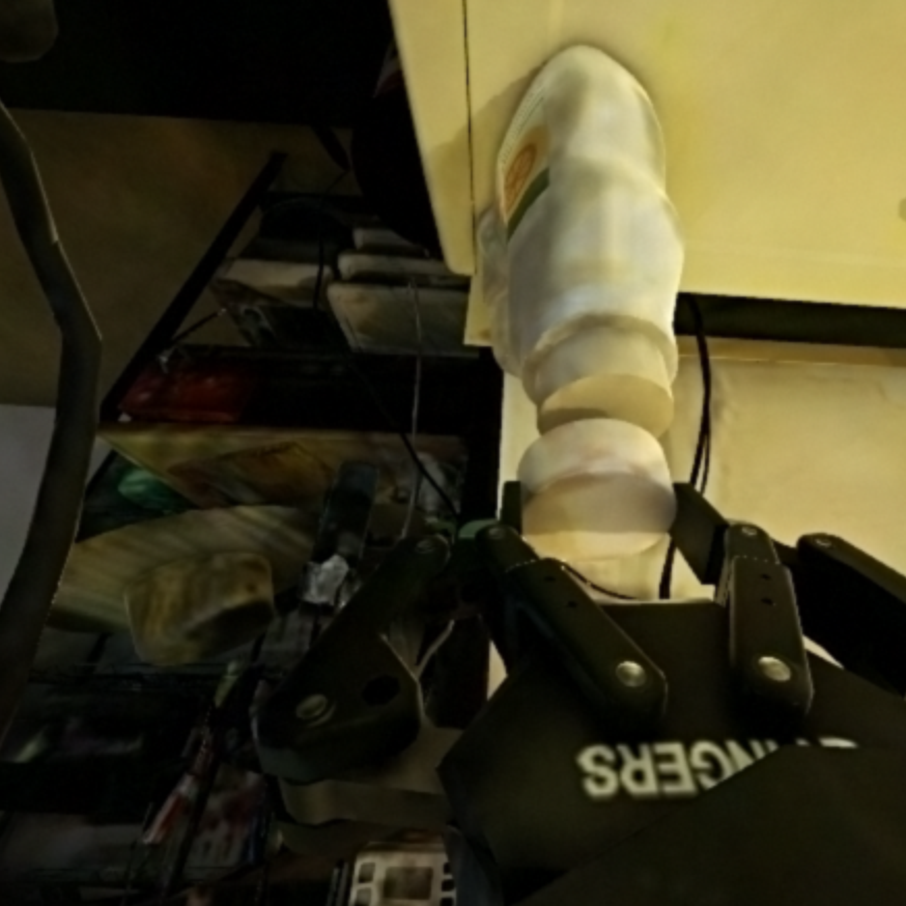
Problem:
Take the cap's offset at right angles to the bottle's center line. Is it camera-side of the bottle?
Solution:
No.
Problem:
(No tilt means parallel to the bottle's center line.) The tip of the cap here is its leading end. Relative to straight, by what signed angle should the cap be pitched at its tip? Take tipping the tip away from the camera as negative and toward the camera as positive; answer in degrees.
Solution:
+11°
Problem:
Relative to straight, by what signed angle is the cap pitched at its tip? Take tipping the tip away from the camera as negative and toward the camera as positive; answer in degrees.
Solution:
-11°
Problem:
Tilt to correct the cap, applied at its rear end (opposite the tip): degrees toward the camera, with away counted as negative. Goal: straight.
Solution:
-11°
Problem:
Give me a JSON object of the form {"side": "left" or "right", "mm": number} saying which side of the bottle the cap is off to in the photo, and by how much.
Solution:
{"side": "left", "mm": 8.2}
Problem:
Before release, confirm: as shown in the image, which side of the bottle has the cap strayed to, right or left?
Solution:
Left
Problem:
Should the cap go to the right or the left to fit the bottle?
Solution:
It should go to the right.
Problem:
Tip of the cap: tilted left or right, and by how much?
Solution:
Left by 2°
